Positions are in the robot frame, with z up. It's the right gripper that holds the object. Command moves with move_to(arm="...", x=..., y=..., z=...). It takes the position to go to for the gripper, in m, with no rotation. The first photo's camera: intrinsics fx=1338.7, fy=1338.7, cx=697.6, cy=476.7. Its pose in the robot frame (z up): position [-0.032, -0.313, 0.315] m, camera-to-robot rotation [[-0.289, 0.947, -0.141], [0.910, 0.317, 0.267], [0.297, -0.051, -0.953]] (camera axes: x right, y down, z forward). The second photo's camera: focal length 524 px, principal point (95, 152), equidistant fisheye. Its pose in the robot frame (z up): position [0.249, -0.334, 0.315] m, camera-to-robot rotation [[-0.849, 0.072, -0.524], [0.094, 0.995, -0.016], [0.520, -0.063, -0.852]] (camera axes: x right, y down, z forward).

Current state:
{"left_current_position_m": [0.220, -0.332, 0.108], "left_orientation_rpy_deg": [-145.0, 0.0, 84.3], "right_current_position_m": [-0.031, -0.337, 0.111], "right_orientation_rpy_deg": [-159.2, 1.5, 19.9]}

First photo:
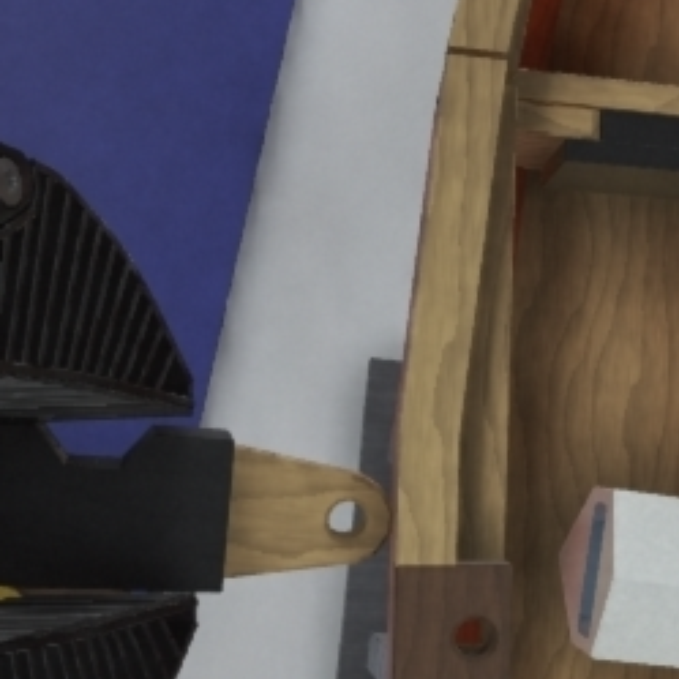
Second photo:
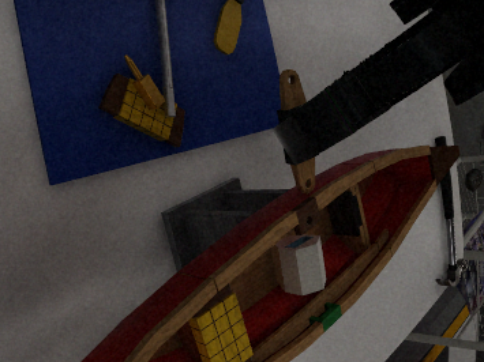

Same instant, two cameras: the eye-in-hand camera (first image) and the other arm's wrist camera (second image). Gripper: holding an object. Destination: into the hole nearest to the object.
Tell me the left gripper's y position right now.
-0.332 m

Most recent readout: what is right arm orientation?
[-159.2, 1.5, 19.9]

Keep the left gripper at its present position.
move_to(arm="left", x=0.220, y=-0.332, z=0.108)
